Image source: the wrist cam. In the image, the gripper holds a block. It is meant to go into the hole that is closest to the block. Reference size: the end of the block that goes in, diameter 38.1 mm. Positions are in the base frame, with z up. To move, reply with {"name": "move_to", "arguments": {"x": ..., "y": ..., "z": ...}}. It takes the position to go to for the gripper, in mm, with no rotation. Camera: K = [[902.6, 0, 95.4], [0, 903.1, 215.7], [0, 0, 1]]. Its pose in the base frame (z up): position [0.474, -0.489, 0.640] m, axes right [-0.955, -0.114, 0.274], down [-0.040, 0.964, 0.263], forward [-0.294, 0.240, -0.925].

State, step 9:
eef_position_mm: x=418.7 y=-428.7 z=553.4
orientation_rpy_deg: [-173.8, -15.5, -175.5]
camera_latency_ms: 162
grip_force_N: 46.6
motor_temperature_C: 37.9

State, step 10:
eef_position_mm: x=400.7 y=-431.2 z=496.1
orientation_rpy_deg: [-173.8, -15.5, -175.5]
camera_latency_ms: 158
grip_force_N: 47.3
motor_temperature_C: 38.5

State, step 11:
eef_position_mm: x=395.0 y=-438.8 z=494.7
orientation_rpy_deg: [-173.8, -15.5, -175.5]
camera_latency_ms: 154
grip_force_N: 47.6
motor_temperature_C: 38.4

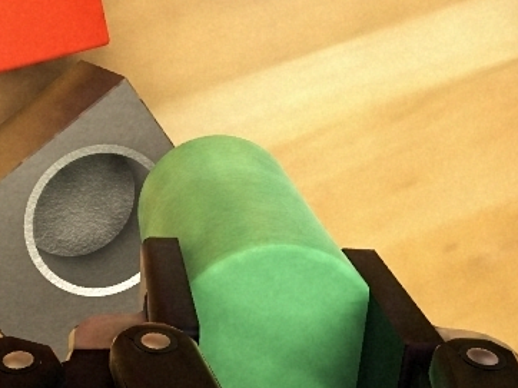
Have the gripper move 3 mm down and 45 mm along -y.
{"name": "move_to", "arguments": {"x": 395.0, "y": -483.8, "z": 491.7}}
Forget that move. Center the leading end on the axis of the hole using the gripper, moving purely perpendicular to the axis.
{"name": "move_to", "arguments": {"x": 413.0, "y": -425.6, "z": 494.7}}
